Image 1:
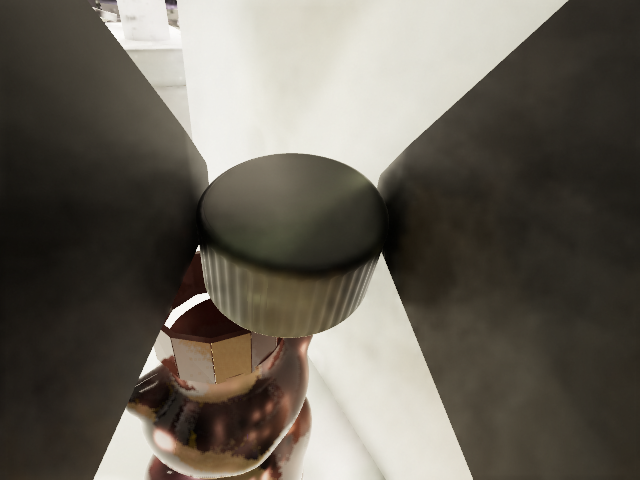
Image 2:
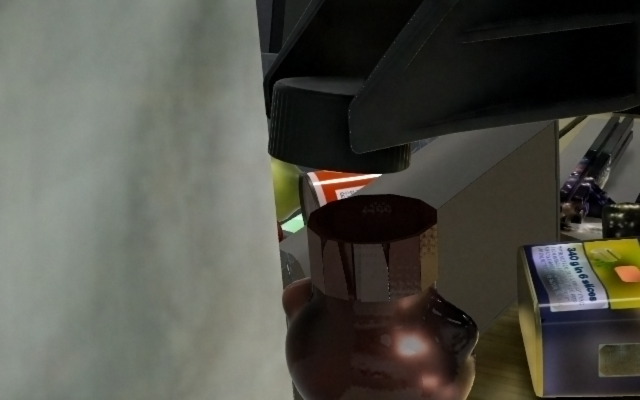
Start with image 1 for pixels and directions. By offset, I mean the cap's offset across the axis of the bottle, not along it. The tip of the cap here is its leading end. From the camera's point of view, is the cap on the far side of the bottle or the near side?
The near side

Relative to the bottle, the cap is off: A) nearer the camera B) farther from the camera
A

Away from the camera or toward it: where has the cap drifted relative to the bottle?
Toward it

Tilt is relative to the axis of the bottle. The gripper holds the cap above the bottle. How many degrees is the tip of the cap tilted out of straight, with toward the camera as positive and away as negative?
-11.0°

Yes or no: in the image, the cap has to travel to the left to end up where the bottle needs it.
Yes

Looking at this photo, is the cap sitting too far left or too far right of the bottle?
It's sitting too far right.

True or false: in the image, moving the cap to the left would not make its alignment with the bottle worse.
True
